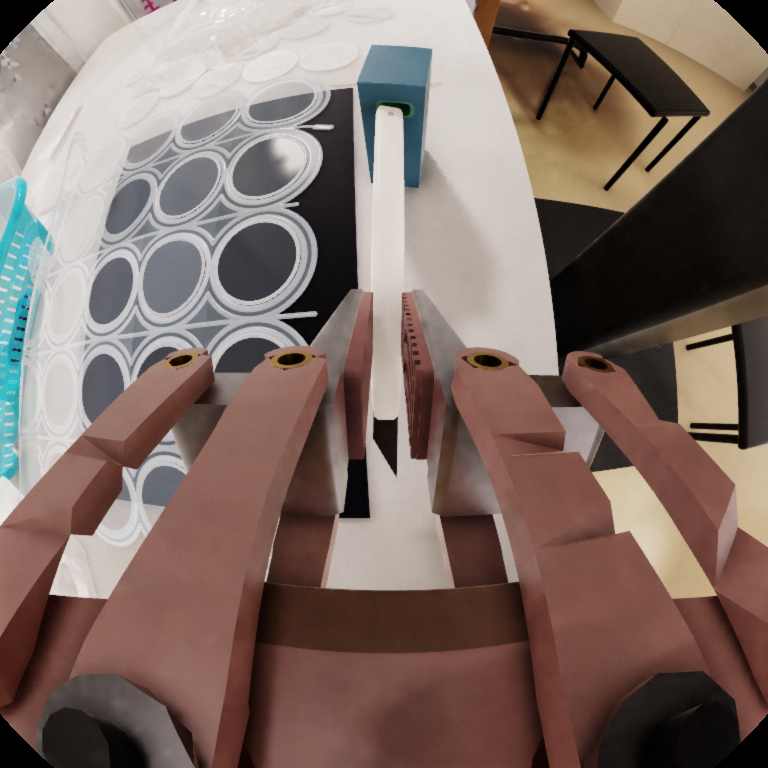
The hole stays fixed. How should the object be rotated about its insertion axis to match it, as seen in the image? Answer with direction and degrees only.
counterclockwise 15 degrees
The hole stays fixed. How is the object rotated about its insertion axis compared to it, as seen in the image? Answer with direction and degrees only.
clockwise 15 degrees
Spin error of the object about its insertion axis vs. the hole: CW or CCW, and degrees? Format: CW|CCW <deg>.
CW 15
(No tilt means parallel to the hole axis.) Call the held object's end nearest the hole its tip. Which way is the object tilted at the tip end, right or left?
Left
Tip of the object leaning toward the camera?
No
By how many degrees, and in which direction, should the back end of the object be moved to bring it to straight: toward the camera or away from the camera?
3°, away from the camera
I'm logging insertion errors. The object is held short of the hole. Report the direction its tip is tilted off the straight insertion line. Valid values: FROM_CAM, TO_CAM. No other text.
FROM_CAM
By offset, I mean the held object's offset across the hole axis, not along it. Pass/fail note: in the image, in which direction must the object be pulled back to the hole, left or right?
Right
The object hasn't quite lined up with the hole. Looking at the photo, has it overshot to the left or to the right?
It has overshot to the left.
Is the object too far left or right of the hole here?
left
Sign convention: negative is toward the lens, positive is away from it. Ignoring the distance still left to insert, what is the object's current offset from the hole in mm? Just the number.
-2.3
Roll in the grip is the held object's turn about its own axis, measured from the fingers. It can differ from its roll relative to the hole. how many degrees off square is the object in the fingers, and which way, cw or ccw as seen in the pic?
13° cw
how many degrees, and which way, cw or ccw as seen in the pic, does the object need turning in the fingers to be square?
13° ccw
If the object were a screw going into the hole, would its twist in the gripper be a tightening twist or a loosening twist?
It would be a tightening twist of 13 degrees.
